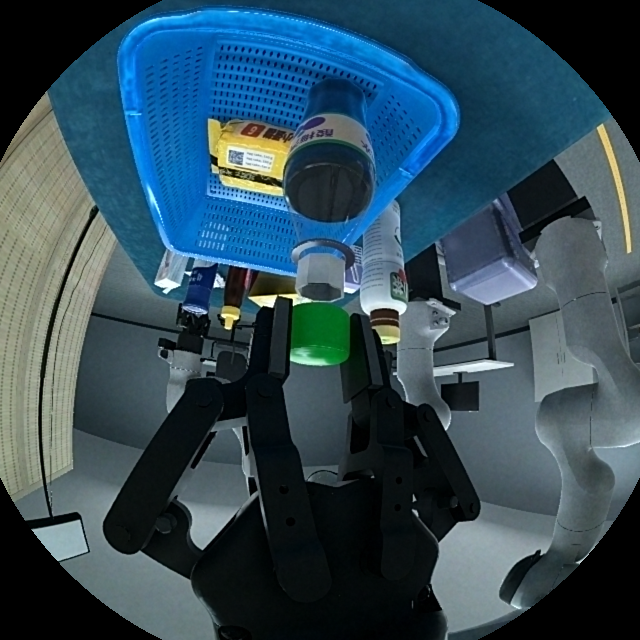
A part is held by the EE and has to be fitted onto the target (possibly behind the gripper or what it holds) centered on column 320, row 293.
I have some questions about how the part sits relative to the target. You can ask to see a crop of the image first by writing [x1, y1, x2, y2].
[270, 250, 400, 380]
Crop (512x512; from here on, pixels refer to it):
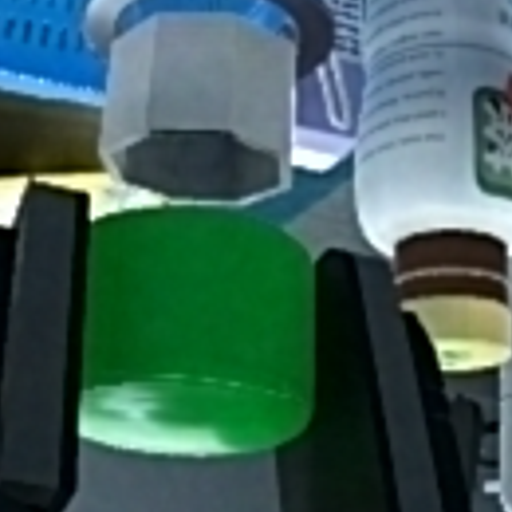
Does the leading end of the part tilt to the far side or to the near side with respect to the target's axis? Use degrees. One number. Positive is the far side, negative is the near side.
8.9
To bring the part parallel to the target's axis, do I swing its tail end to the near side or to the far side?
far side
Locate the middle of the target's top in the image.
(197, 170)
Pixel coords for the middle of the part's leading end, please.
(185, 269)
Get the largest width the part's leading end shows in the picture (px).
257
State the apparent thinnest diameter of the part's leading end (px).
114
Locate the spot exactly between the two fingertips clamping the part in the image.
(188, 309)
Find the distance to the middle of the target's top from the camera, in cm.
12.2 cm
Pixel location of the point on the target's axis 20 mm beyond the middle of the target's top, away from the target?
(184, 325)
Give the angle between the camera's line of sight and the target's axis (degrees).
67.0
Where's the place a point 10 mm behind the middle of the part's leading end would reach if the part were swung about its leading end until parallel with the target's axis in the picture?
(178, 351)
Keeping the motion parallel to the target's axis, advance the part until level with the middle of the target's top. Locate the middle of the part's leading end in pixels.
(194, 165)
